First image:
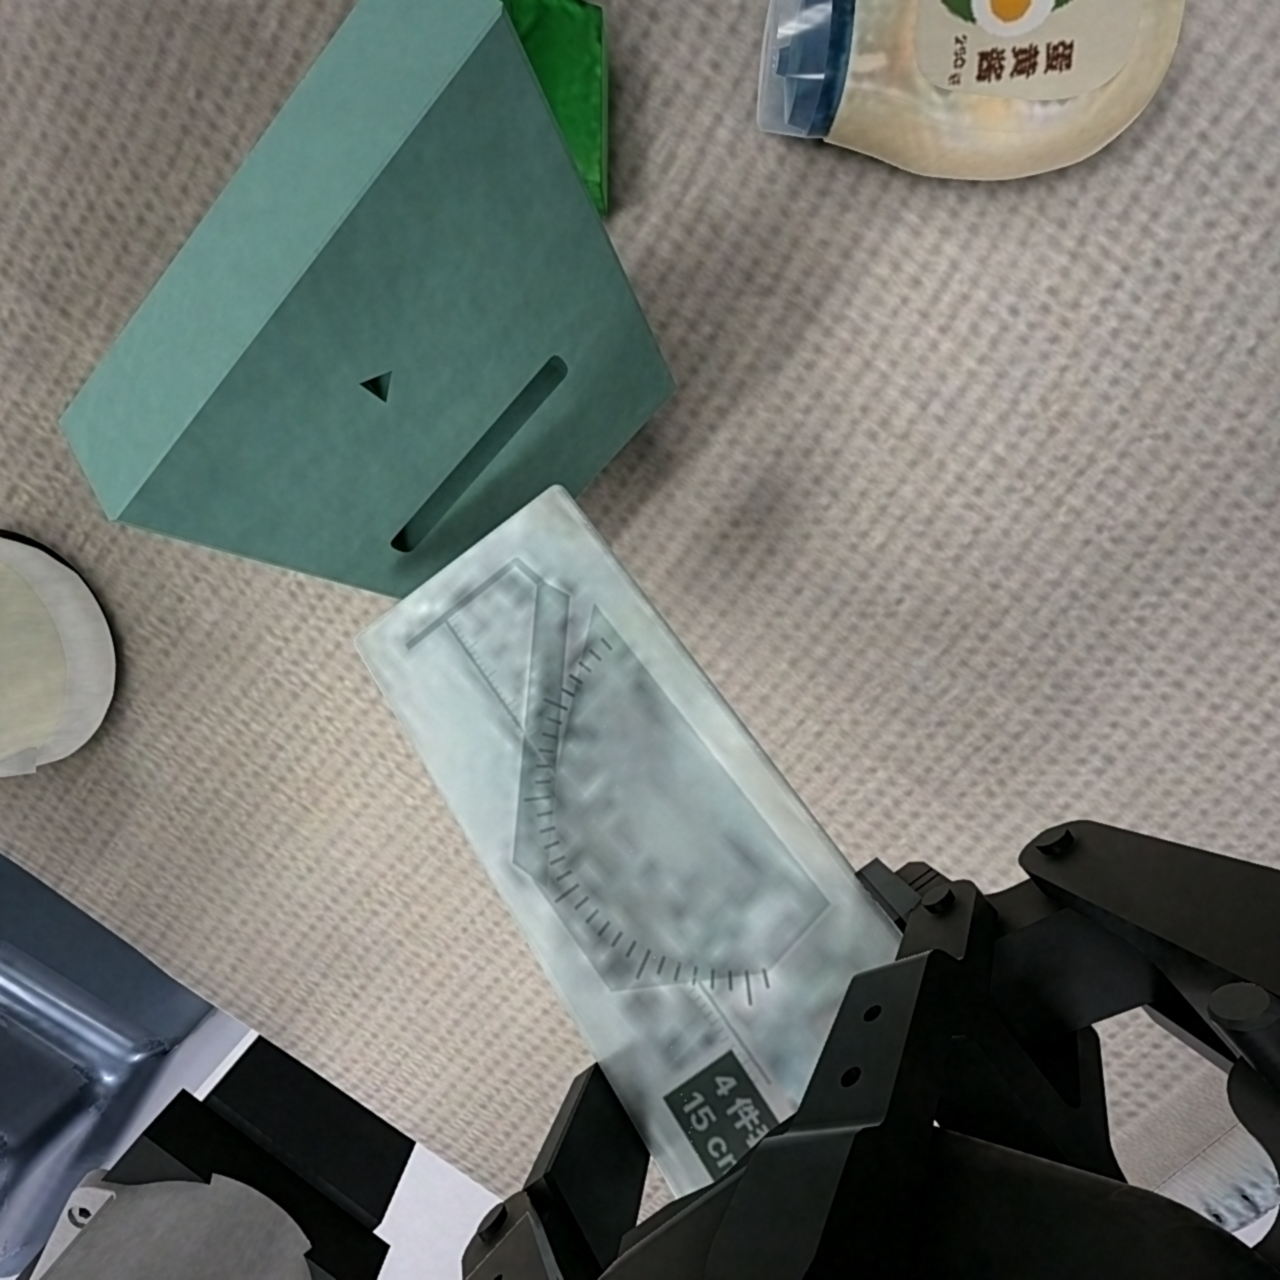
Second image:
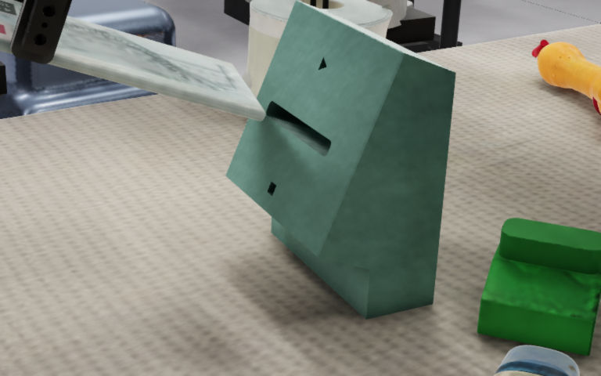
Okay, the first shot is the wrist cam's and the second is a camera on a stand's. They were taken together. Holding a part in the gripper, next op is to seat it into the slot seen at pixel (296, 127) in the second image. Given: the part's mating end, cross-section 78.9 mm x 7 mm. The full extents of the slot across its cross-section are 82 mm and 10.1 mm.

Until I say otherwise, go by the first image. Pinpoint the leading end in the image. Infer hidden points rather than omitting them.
(456, 562)

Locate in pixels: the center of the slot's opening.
(478, 459)

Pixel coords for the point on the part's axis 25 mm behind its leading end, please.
(498, 626)

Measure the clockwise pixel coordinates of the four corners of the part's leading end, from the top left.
(348, 637), (555, 478), (562, 488), (363, 641)

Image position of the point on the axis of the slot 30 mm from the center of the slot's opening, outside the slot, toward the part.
(531, 517)

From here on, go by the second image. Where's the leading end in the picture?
(247, 91)

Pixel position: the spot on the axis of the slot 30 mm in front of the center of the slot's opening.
(256, 114)

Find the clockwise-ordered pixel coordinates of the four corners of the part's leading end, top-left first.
(233, 63), (267, 113), (263, 122), (229, 72)

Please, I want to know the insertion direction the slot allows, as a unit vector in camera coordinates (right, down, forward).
[0.81, 0.22, 0.55]

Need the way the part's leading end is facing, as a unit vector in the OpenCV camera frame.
[0.87, 0.21, 0.45]

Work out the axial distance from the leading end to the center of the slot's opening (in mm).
27.0

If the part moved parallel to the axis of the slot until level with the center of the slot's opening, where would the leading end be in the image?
(283, 103)

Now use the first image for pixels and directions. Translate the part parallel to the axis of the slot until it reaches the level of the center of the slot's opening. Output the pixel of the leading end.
(411, 506)

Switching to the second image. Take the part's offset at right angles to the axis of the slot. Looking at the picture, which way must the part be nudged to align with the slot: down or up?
Down

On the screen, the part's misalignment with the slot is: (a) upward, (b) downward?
(a) upward

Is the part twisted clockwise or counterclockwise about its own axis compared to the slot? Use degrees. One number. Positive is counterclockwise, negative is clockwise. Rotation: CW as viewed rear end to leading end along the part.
-8

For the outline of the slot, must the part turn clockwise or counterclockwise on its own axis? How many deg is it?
8° counterclockwise

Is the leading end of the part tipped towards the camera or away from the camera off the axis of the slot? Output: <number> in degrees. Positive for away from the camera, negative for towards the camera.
-7

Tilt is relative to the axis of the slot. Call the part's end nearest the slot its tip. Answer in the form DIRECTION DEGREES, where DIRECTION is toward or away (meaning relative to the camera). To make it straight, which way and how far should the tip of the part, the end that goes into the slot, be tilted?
away 7

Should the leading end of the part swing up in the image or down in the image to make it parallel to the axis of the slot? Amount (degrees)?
2° down

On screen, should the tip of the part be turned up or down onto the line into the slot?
down

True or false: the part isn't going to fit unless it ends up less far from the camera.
True

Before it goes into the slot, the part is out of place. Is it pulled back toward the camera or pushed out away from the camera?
Pushed out
